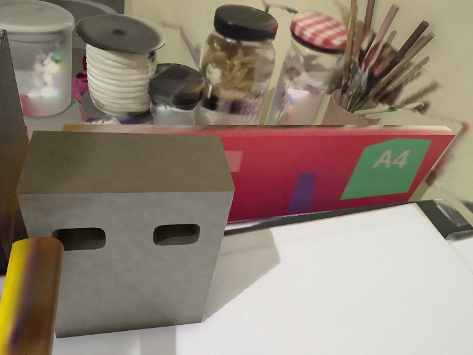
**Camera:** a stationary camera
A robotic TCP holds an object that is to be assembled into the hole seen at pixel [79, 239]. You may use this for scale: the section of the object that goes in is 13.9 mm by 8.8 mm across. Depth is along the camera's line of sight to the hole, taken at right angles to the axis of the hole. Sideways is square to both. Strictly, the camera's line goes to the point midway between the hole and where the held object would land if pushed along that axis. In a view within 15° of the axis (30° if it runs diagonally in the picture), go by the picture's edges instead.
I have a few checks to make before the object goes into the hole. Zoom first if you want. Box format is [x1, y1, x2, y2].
[0, 95, 260, 355]
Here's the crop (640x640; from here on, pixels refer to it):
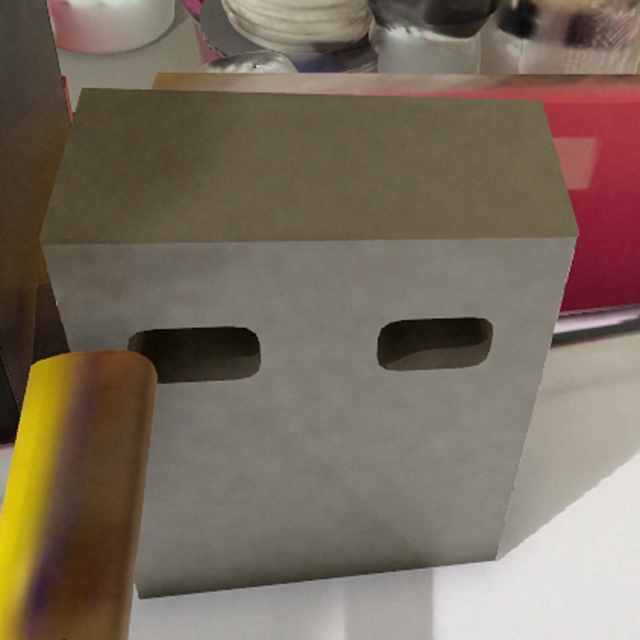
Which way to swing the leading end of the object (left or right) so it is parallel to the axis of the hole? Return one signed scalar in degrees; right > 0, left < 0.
+1
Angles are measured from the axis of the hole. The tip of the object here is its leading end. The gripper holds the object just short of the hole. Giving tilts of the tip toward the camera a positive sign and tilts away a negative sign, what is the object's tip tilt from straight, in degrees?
+8°
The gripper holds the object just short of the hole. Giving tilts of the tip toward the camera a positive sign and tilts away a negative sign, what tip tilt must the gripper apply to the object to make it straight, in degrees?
-8°
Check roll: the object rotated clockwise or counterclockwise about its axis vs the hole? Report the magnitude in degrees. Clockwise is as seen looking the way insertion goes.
counterclockwise, 3 deg
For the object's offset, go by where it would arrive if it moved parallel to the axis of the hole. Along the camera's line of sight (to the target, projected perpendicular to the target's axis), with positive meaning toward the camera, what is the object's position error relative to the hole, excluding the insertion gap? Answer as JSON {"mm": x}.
{"mm": 6.3}
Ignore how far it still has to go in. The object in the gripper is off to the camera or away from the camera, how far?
To the camera, 6.3 mm.
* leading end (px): [98, 360]
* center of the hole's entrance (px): [196, 355]
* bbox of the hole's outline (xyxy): [123, 325, 262, 385]
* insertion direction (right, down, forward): [-0.20, -0.68, 0.70]
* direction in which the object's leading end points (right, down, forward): [-0.17, -0.78, 0.60]
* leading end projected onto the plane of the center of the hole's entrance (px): [106, 319]
